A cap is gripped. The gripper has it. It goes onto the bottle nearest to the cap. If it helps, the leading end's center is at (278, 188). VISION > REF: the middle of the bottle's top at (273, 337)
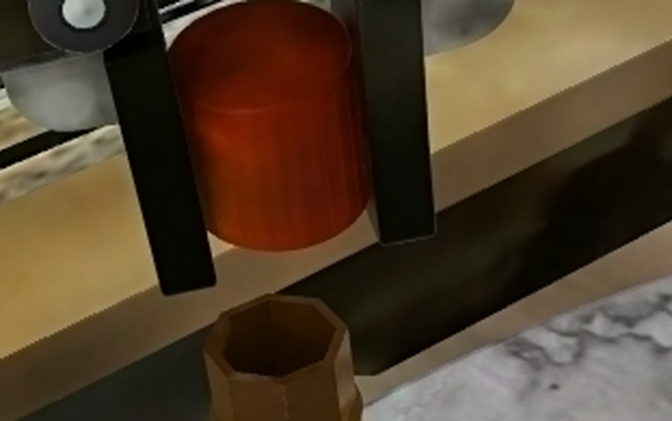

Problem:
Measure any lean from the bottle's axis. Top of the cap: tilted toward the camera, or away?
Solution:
Toward
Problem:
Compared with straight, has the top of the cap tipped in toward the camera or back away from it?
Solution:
It has tipped 10 degrees in toward the camera.
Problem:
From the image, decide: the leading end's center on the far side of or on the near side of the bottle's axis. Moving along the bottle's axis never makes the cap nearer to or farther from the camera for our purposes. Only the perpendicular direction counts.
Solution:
far side
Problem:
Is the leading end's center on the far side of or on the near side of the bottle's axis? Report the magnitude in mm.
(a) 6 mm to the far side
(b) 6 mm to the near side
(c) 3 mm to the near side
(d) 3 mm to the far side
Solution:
a
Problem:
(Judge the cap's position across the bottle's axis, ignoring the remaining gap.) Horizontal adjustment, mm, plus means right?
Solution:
-3 mm
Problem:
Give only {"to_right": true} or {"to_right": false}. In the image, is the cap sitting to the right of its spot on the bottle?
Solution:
{"to_right": true}
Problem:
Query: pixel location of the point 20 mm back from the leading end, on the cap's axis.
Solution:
(262, 65)
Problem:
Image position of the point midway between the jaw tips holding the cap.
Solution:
(283, 220)
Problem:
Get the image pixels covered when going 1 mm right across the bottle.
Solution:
7.7
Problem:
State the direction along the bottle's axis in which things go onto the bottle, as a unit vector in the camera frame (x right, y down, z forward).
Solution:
[0.18, 0.85, 0.49]
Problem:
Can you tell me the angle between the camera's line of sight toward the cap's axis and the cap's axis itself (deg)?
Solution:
47 degrees
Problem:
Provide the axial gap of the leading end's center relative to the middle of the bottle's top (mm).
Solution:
19 mm
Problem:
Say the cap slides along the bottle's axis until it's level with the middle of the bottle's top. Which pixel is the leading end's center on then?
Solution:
(295, 304)
